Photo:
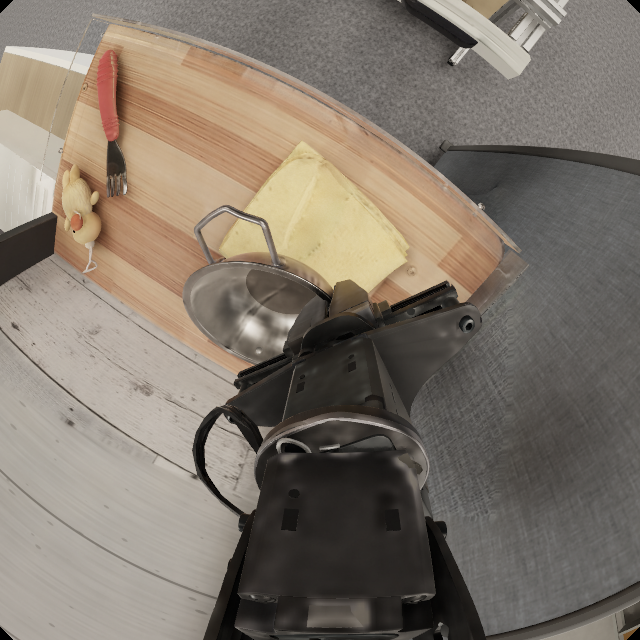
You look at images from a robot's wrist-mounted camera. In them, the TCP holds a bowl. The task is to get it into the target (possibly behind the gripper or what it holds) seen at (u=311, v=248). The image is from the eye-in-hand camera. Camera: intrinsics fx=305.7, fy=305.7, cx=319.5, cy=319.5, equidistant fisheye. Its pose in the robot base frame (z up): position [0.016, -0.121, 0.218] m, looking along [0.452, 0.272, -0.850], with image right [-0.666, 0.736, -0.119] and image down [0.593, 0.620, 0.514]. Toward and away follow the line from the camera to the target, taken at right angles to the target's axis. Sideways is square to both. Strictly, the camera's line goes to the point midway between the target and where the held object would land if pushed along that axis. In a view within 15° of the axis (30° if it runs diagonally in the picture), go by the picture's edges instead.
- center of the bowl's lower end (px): [280, 289]
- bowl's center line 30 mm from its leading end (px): [265, 328]
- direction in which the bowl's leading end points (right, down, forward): [0.20, -0.78, 0.59]
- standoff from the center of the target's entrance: 46 mm
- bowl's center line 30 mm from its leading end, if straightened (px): [267, 313]
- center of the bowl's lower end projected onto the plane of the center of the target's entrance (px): [294, 262]
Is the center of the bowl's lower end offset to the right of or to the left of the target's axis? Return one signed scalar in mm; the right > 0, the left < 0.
-6
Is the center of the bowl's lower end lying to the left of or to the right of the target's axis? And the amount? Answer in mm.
left, 6 mm
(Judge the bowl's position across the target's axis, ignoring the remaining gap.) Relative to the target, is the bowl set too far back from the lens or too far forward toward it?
Too far back from the lens, 16 mm.
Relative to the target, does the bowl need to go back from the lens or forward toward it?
Forward toward the lens, 16 mm.
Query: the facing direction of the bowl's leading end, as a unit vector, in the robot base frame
[-0.33, -0.17, -0.93]
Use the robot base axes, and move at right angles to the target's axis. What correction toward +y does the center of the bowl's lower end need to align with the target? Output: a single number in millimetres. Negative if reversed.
1
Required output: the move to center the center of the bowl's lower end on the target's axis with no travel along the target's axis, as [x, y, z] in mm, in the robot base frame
[-17.4, 1.4, 0.0]
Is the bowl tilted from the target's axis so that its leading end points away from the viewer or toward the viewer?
toward
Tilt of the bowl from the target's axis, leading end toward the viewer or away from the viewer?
toward
